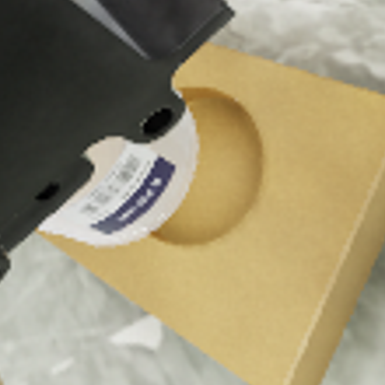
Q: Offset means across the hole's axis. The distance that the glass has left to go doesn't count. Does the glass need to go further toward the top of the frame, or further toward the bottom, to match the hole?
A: Further toward the top

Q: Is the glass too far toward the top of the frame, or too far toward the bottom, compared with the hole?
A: Too far toward the bottom

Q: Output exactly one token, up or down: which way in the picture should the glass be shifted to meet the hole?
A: up

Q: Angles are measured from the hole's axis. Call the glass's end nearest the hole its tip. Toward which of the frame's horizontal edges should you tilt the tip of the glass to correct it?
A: Toward the top edge

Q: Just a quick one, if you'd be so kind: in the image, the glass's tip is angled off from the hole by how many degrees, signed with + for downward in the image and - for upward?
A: +8°

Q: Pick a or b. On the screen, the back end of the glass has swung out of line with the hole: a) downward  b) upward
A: b

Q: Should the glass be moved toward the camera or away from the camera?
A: away from the camera
